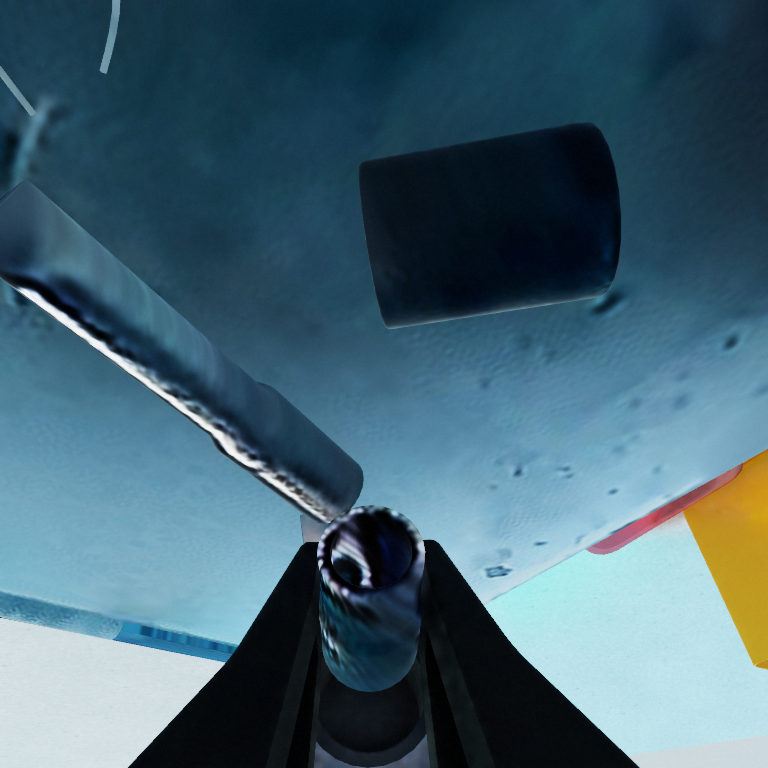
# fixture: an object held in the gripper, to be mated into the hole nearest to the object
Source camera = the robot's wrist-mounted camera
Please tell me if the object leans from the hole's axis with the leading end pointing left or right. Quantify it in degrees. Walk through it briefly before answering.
Leading end at (370, 642)
30 mm back along its center line: (371, 557)
If it were straight, that would be at (373, 562)
The difference has a component of 2.7 px left
At about 6.5 px/mm, that's 2.7 / 6.5 = 0.4 mm
Its tail end leans asin(0.4 / 30) = 1° that way, so its leading end points right
So: right, 1°
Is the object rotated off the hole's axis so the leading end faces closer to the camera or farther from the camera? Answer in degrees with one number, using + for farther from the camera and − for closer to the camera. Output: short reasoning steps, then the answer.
If it were straight, the object would be seen about 22° from end-on
It's seen about 23° from end-on
Its tail end leans 23 - 22 = 1° farther from the camera, so its leading end points closer to the camera
So: -1
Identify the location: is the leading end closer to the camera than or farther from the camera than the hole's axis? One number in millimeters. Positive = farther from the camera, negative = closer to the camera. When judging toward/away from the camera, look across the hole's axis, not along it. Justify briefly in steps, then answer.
Leading end at (370, 642), hole at (369, 687)
Gap along the axis ≈ 17.7 mm
Pushed straight in, it lands at (368, 676)
Its miss has a component of 11.5 px farther from the camera
Scale that way ≈ 5.09 px/mm
Offset = 11.5 / 5.09 = 2.3 mm
So: 2.3
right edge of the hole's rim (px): (425, 690)
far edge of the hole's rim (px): (371, 631)
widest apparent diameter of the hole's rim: 121 px
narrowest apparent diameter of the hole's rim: 113 px
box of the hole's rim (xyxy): [312, 631, 425, 752]
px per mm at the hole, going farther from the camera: 5.2
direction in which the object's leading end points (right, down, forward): [-0.02, 0.73, 0.68]
